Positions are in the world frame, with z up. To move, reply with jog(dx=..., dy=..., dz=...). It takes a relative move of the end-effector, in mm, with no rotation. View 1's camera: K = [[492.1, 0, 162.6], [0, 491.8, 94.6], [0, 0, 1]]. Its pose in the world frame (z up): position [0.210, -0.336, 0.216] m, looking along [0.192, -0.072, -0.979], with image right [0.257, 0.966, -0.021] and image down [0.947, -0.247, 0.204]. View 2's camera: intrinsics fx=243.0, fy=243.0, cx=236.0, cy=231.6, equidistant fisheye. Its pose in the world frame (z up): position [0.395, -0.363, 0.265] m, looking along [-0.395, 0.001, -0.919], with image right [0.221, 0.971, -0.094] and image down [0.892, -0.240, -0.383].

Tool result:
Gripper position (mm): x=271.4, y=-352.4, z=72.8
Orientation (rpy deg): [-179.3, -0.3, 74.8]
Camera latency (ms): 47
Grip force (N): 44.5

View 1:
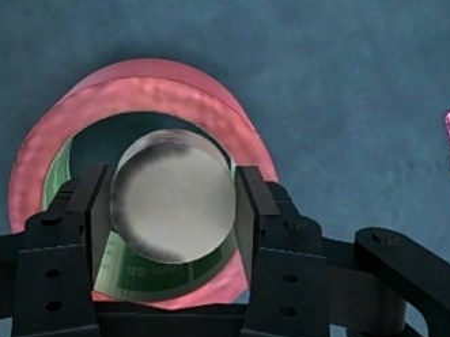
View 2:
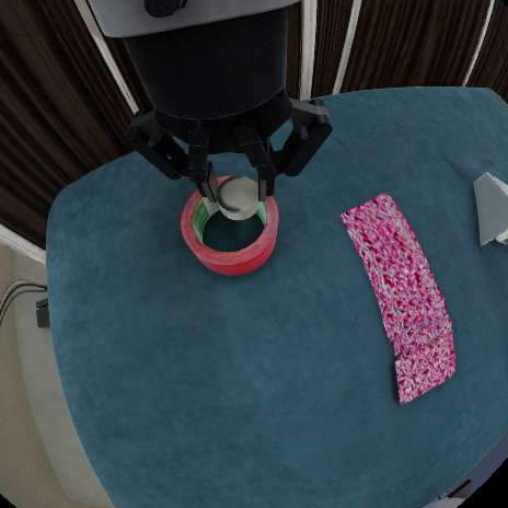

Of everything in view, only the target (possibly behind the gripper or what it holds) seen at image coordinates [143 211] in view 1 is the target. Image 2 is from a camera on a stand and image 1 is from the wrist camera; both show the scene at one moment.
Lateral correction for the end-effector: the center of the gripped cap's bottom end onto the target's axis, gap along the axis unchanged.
jog(dx=9.3, dy=-13.6, dz=0.0)

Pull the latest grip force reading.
44.5 N
